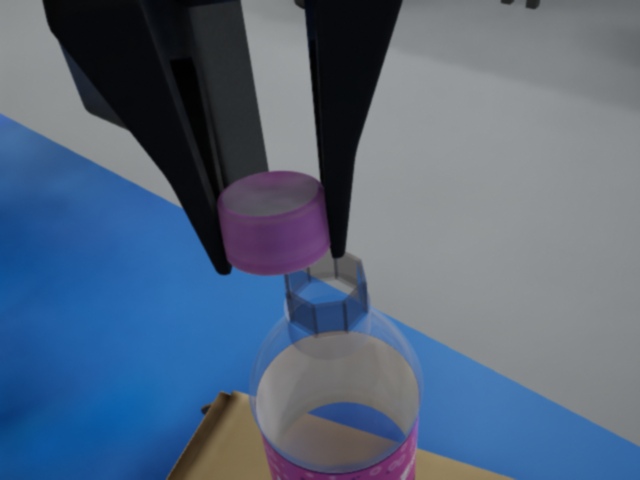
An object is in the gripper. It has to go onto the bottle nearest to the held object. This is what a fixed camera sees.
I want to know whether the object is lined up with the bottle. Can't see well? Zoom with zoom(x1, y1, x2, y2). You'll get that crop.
zoom(190, 150, 490, 450)
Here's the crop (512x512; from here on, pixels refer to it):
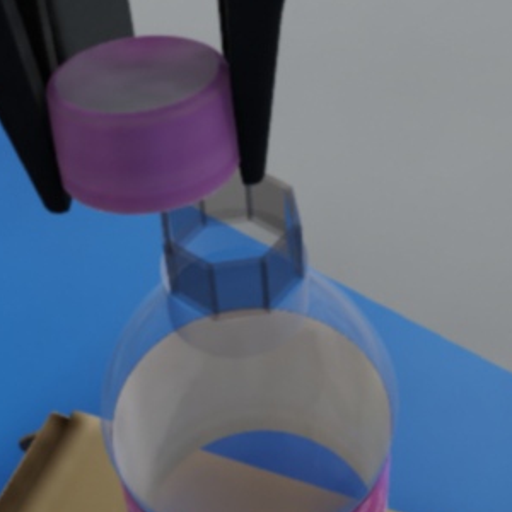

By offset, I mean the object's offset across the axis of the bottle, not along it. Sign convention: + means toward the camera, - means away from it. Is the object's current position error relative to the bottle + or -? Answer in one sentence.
The error is -.

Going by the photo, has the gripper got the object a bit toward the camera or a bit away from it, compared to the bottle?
A bit away from the camera, 6.0 mm.

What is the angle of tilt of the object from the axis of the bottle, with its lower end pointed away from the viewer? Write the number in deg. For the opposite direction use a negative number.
-10.9

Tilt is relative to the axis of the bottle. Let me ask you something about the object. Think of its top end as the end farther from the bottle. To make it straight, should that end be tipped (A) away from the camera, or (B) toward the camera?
B
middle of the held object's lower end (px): (150,163)
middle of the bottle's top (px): (229,214)
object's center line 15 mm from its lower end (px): (138,83)
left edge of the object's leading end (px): (60,174)
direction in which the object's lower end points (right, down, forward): [0.09, 0.85, 0.52]
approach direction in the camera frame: [0.08, 0.73, 0.68]
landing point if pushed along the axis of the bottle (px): (156,199)
